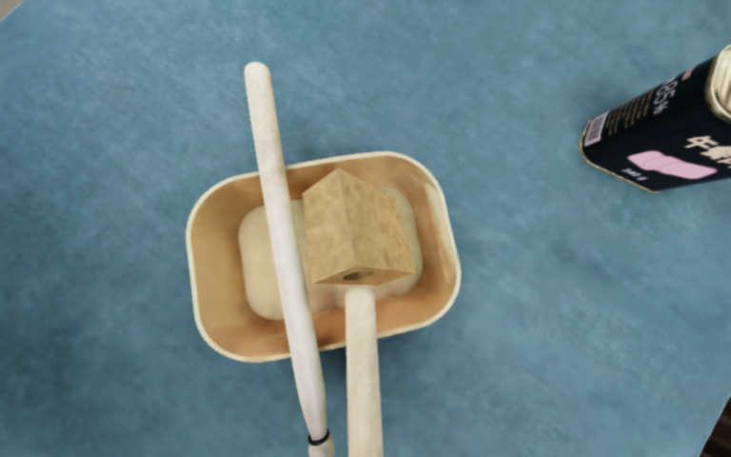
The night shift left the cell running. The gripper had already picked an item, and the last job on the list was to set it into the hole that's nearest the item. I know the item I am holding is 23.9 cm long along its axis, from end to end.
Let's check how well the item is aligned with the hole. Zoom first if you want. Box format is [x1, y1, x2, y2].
[280, 230, 460, 410]
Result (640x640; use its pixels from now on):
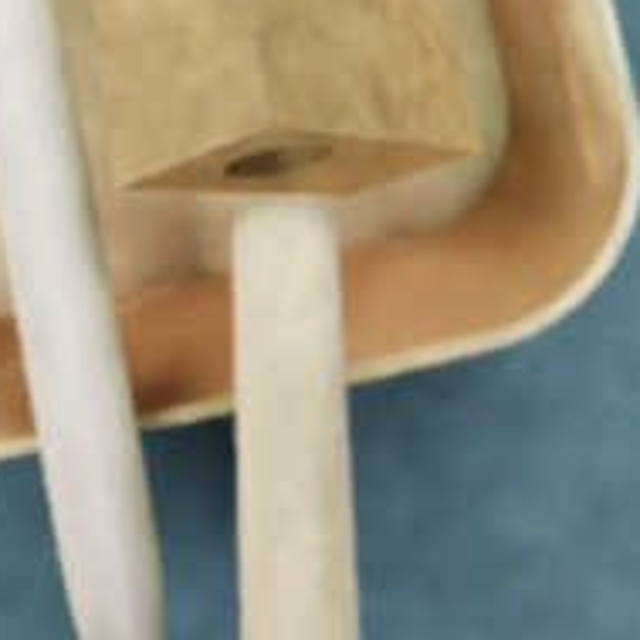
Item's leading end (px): (283, 203)
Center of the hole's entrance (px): (279, 161)
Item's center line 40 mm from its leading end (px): (292, 508)
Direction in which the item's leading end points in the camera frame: [-0.04, -0.92, 0.39]
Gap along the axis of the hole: 0.006 m
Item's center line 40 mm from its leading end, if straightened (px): (338, 502)
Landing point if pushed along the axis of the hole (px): (275, 162)
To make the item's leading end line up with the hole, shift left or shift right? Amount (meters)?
Right, 0.001 m
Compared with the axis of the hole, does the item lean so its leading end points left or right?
Right
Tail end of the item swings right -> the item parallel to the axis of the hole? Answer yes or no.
Yes
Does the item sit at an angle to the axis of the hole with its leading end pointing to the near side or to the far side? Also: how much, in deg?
0°
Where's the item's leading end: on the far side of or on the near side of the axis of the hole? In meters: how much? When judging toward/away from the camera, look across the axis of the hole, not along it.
Hard to tell from this view: somewhere between 0.008 m to the near side and 0.003 m to the far side. A closer look or another angle would help.
